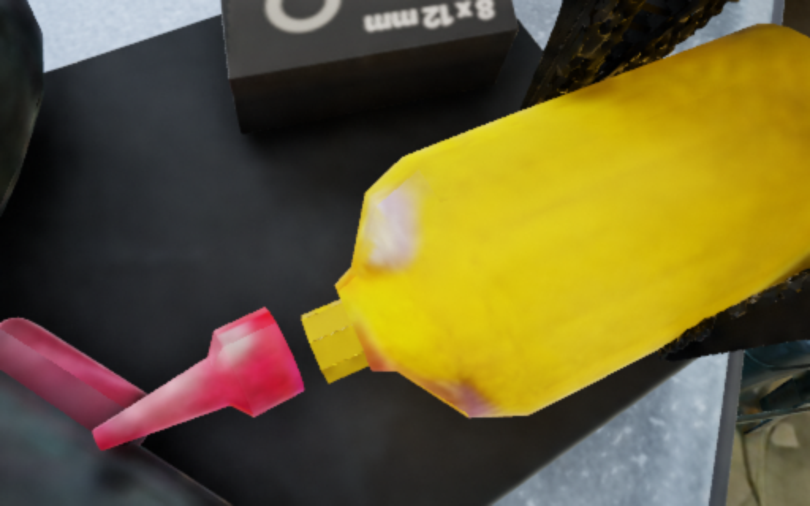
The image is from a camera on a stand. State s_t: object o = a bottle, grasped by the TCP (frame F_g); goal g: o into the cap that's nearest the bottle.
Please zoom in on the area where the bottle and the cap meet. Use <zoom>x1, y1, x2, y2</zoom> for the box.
<zoom>230, 150, 580, 500</zoom>
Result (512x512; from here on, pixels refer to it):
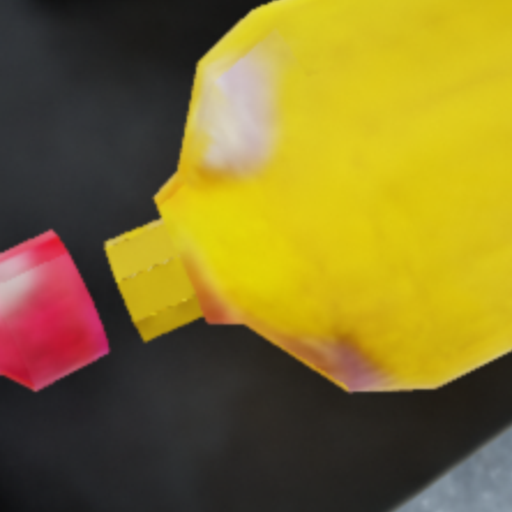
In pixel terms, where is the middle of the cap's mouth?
(77, 292)
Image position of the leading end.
(124, 291)
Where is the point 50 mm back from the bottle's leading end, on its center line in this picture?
(436, 155)
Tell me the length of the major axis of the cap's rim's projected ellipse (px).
116 px
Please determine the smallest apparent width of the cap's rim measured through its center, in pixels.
14 px
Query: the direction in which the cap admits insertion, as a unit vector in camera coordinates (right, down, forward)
[-0.85, 0.37, -0.37]
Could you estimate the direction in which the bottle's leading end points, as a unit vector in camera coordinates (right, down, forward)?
[-0.91, 0.38, -0.13]
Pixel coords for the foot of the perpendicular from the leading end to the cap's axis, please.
(111, 276)
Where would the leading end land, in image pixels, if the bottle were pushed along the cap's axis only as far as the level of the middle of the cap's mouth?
(90, 307)
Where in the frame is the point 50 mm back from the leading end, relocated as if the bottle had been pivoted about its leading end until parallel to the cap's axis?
(402, 159)
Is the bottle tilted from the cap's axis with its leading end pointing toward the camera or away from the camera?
Away
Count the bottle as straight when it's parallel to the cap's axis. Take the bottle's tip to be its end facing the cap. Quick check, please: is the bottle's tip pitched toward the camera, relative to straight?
No
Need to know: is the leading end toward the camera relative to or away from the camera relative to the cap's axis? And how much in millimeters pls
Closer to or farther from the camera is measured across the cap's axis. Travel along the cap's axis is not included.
Hard to tell from this view: probably between 11 mm toward and 0 mm. I'd look again from closer, or from another side.
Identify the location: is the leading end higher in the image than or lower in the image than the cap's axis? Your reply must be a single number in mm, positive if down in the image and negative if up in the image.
3
